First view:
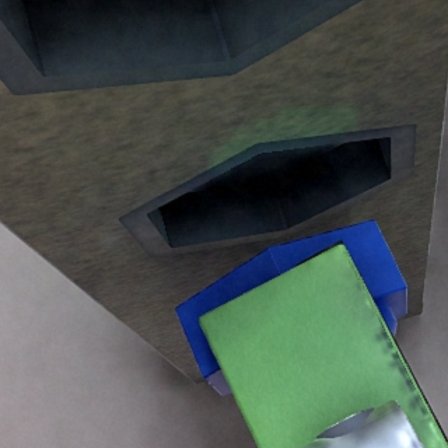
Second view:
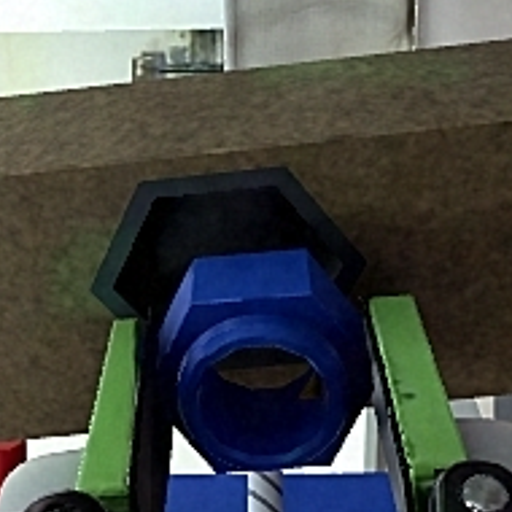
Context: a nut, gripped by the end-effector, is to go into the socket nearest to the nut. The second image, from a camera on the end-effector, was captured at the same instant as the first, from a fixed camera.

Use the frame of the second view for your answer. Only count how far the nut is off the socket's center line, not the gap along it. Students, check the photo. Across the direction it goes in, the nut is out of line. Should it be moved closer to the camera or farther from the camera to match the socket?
Closer

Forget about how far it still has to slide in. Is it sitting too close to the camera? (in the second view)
No

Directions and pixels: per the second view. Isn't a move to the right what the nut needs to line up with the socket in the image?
No

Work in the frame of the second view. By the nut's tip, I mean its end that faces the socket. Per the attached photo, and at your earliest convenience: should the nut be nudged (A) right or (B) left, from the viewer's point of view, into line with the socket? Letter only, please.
B

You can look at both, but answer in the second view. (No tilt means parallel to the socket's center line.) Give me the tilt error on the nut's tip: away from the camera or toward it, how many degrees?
Away from the camera, 7°

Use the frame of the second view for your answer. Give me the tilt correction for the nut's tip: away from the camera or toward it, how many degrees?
Toward the camera, 7°

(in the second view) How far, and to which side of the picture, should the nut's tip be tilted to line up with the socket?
2° to the left
